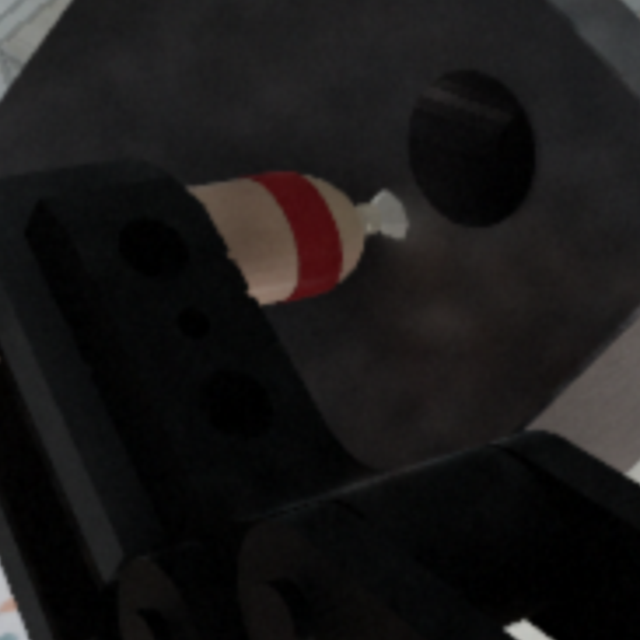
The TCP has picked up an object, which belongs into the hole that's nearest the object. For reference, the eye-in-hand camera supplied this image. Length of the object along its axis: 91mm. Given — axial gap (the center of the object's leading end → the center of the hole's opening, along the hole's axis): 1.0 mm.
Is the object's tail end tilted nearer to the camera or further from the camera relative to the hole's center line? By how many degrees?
Further, 8.7 degrees
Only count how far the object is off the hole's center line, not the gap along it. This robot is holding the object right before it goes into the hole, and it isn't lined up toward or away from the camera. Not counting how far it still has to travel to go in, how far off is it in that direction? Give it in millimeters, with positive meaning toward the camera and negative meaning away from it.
-7.5 mm
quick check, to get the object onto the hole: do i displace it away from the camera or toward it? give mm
toward the camera, 7.5 mm
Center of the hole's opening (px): [468, 147]
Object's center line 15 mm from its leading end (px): [287, 233]
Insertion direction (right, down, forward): [0.68, 0.20, 0.70]
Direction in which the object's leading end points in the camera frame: [0.82, -0.09, 0.56]
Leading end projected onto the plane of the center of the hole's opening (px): [396, 215]
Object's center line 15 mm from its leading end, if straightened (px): [306, 193]
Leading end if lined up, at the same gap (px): [463, 145]
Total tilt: 20.4 degrees
